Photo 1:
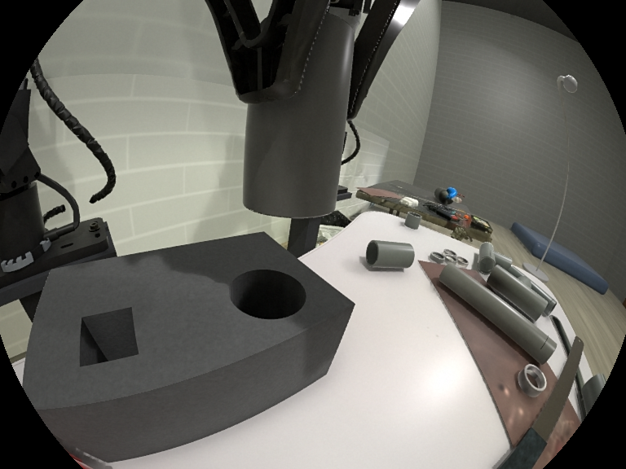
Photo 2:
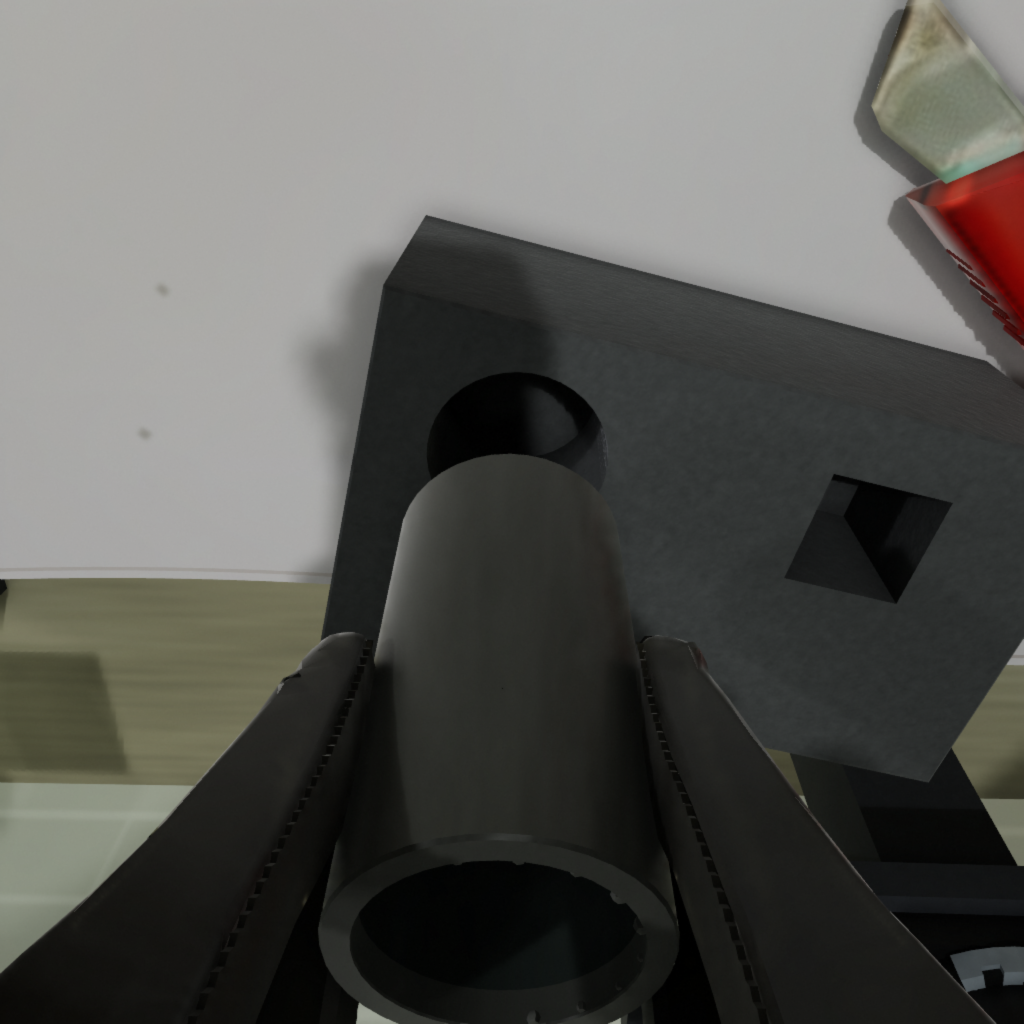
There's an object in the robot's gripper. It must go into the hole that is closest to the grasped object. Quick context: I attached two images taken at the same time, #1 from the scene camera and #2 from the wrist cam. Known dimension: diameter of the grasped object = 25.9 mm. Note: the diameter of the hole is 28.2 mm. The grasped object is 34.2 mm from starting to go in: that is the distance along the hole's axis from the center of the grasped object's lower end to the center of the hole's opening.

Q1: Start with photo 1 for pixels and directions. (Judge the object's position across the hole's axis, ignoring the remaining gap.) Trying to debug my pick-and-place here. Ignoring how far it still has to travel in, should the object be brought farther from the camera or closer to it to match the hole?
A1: Farther

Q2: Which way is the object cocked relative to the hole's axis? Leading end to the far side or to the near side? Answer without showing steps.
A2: Near side

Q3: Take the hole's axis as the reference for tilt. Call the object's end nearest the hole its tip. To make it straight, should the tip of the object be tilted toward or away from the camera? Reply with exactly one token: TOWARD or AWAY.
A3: AWAY

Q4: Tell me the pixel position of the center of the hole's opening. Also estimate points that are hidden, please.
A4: (267, 291)

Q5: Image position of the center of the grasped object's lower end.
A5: (289, 203)

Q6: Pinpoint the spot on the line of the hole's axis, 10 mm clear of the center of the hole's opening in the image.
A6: (269, 268)

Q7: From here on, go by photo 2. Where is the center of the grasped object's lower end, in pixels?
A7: (509, 547)

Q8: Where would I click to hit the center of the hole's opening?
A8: (517, 458)

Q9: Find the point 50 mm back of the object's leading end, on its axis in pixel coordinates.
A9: (498, 950)

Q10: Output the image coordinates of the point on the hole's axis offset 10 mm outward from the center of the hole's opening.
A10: (515, 488)

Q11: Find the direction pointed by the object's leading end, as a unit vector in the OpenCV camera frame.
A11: [0.01, -0.55, 0.84]

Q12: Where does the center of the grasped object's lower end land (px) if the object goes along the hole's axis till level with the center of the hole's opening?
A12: (517, 430)

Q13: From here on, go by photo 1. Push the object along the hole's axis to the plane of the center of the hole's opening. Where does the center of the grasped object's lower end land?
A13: (277, 297)
